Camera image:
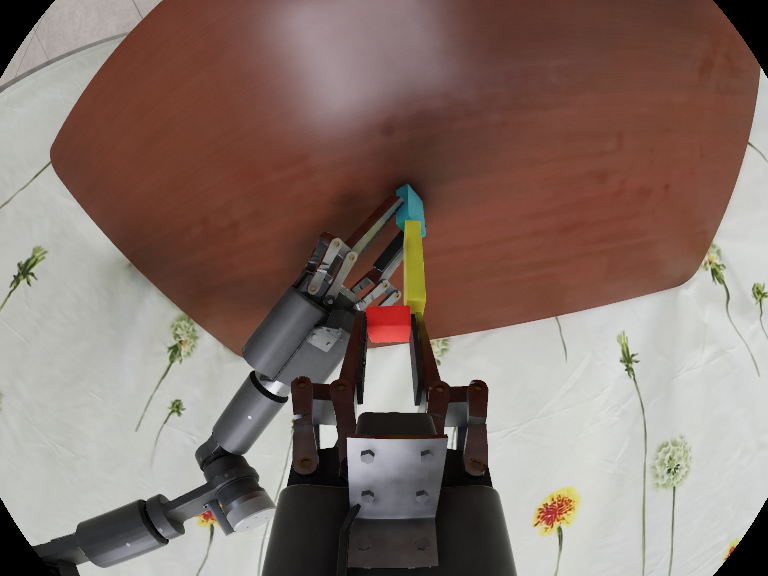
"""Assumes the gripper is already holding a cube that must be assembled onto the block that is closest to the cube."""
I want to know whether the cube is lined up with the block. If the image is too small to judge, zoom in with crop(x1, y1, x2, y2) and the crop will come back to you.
crop(330, 250, 450, 370)
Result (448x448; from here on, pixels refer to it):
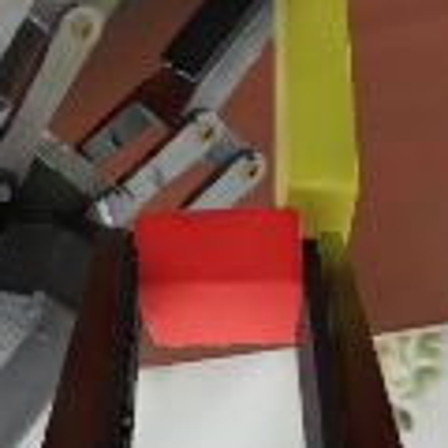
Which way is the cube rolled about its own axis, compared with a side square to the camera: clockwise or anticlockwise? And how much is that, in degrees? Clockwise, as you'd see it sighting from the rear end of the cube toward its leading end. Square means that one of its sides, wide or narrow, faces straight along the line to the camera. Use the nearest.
anticlockwise, 5.6°
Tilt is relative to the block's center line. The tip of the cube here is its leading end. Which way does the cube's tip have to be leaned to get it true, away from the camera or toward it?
Away
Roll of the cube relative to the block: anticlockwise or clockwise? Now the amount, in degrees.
anticlockwise, 7.1°
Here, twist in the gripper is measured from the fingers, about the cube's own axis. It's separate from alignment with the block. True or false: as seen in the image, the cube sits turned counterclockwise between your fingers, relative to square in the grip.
True
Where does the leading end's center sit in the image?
(223, 242)
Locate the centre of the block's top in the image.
(315, 231)
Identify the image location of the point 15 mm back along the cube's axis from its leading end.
(223, 316)
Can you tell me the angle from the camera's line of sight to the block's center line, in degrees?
54.5°
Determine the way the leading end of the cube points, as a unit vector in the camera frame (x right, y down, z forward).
[0.02, -0.86, 0.51]
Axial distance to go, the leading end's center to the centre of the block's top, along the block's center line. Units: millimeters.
3.0 mm
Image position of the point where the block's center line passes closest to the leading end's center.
(315, 244)
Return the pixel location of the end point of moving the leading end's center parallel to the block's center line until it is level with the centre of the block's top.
(224, 230)
